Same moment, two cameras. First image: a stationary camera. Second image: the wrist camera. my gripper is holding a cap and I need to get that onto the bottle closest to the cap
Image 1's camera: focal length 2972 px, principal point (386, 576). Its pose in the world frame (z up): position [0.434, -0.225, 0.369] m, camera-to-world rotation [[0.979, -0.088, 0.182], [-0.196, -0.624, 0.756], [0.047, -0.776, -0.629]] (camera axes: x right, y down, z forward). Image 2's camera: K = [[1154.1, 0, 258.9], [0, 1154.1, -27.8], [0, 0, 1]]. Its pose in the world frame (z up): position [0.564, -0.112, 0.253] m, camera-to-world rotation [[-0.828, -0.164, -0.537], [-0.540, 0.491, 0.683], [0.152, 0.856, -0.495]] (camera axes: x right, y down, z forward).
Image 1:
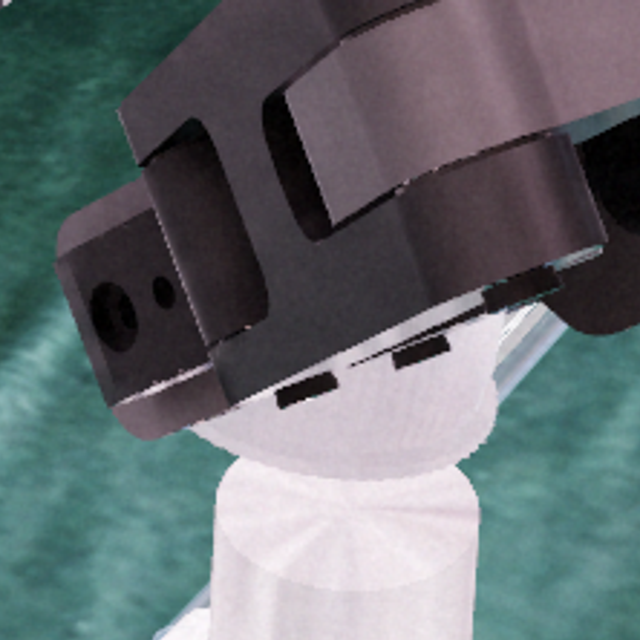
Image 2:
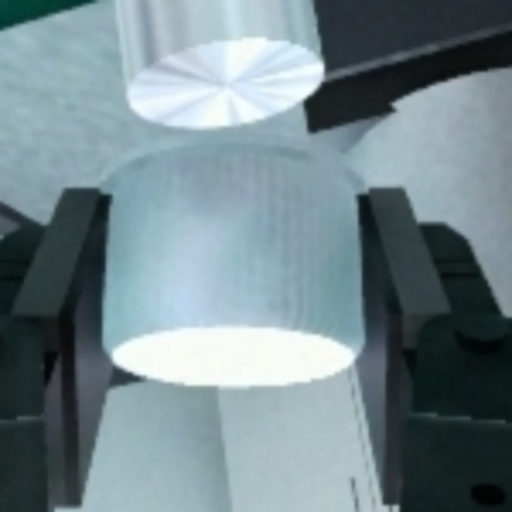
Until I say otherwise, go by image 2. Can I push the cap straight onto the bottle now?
Not yet. Swing the cap's tail end 9 degrees right and 2 degrees away from the camera, pivoting on its leading end. Shift the cap 5.2 mm towards the camera. Then slide it straight on.
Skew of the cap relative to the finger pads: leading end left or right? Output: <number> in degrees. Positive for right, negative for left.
0
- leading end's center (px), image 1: (320, 382)
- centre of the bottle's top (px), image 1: (347, 505)
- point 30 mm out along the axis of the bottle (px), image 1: (360, 247)
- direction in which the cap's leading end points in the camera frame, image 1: [-0.18, 0.81, 0.56]
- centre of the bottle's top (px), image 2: (226, 87)
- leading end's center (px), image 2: (234, 186)
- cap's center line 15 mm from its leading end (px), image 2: (233, 301)
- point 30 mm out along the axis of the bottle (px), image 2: (261, 316)
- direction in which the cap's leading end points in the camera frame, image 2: [0.00, -0.85, 0.53]
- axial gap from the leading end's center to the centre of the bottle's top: 11.6 mm
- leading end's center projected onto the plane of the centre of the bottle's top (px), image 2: (222, 104)
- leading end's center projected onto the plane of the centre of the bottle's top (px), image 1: (316, 477)
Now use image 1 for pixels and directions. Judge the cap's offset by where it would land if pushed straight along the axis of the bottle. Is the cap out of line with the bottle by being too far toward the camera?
No
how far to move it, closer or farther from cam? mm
closer, 4.2 mm
